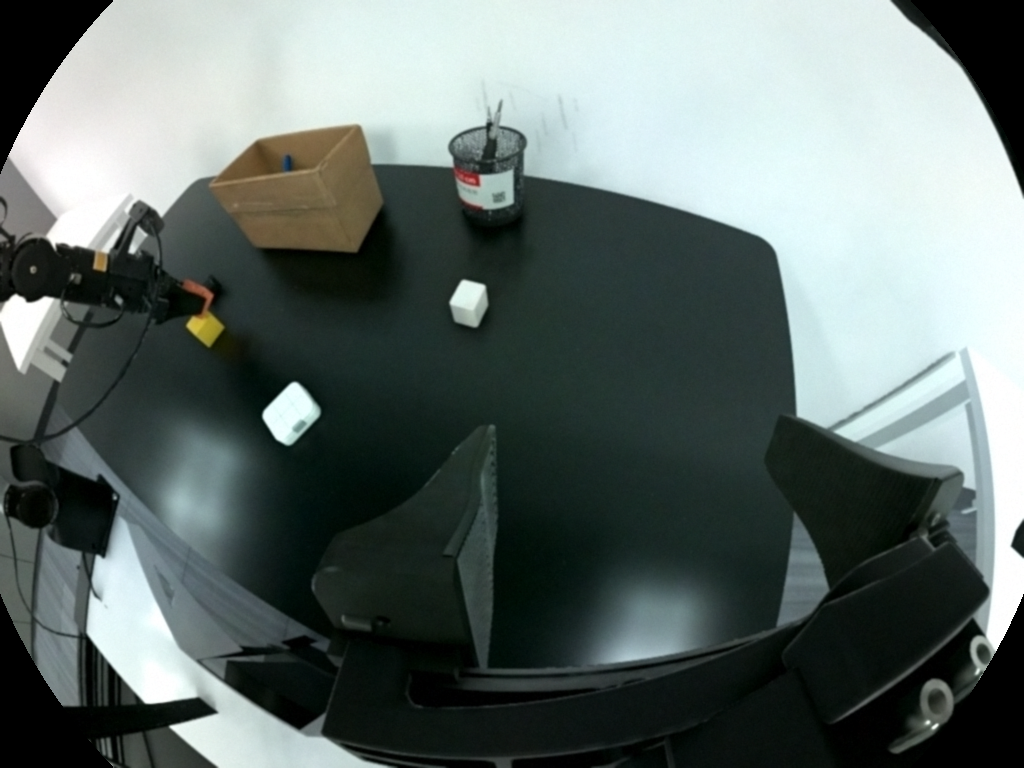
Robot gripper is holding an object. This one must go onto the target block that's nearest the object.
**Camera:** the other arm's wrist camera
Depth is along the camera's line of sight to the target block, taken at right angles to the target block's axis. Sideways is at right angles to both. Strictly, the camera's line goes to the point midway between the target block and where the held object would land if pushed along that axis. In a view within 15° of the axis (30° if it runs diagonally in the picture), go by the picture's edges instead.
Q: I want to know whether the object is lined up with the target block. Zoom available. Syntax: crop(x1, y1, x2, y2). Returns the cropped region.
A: crop(150, 280, 250, 380)
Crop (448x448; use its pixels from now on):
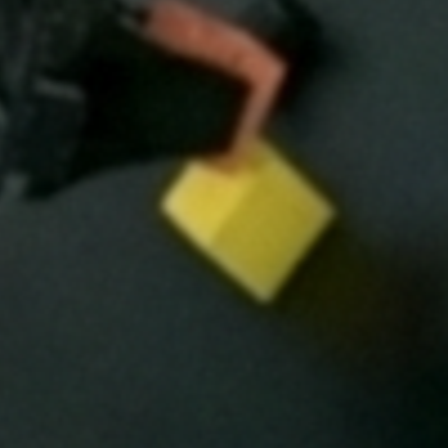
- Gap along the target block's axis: 11.7 mm
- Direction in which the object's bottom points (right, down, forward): [0.18, 0.14, 0.97]
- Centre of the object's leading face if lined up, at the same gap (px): [193, 156]

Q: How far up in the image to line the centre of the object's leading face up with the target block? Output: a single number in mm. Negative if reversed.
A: -20.0

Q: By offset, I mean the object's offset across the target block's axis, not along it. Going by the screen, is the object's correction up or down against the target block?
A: The correction is down on the screen.

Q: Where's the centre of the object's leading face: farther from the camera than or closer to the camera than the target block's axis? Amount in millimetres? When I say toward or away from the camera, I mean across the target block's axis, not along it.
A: Can't tell exactly from this view: somewhere between 10.0 mm closer and 1.0 mm farther. A closer look or another angle would help.
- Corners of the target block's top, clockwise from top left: [231, 113], [276, 152], [203, 248], [160, 205]
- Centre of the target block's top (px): [217, 178]
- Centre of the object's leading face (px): [239, 104]

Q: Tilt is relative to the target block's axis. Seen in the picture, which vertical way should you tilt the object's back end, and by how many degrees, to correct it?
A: Up, 19°

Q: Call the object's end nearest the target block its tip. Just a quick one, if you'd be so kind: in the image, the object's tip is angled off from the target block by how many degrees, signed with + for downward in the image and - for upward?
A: -19°
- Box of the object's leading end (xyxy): [195, 32, 286, 180]
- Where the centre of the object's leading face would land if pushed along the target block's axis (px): [262, 127]
